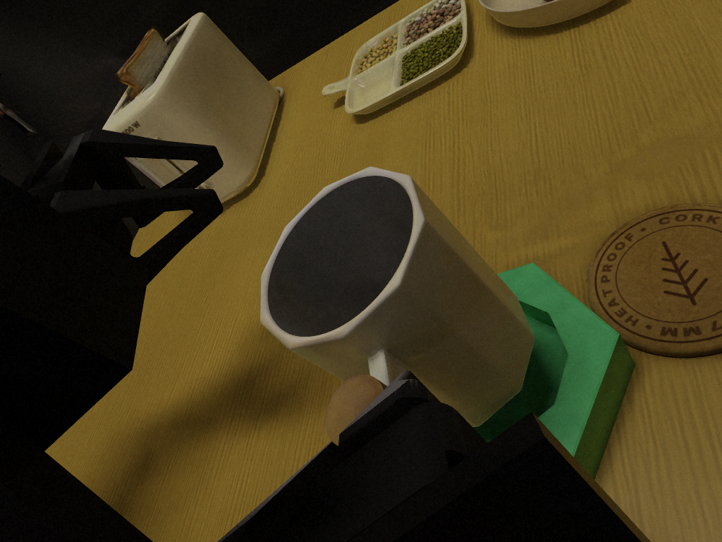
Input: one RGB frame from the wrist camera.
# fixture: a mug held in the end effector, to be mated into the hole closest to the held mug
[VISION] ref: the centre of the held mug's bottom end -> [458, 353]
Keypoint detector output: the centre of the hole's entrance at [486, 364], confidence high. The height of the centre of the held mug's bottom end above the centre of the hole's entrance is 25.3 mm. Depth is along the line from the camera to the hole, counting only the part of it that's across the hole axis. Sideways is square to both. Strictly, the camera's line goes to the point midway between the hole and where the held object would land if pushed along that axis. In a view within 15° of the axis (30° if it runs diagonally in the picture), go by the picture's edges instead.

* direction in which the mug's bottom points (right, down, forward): [0.60, 0.49, 0.64]
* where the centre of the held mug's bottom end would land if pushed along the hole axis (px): [478, 373]
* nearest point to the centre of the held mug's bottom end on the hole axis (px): [466, 343]
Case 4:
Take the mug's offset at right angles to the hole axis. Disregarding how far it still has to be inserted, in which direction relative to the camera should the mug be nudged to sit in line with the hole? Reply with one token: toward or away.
away
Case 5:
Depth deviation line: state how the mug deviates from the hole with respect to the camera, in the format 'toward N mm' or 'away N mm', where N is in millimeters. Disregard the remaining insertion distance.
toward 1.1 mm
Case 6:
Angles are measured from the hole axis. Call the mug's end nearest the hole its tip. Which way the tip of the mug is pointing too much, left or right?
It points too much to the right.
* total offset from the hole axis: 6.7 mm
